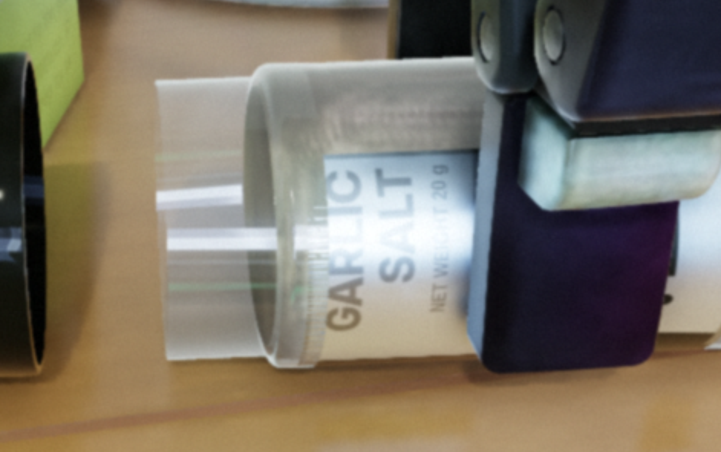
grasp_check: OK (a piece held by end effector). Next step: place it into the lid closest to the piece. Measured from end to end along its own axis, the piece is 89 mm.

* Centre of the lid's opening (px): (35, 212)
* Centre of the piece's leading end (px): (160, 219)
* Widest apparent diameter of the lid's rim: 305 px
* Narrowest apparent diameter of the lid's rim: 21 px
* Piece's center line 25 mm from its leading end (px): (335, 211)
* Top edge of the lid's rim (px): (30, 61)
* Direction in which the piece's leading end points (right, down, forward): [-1.00, 0.04, -0.01]
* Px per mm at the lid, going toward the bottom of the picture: 7.1
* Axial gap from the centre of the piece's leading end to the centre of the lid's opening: 18 mm
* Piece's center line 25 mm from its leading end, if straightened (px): (335, 212)
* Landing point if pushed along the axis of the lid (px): (36, 223)

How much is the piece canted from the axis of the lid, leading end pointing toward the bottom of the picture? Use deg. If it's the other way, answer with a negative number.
0.1

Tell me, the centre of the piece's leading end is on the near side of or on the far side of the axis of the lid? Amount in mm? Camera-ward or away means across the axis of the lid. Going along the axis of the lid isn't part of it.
Hard to tell from this view: somewhere between 5 mm to the near side and 8 mm to the far side. A closer look or another angle would help.
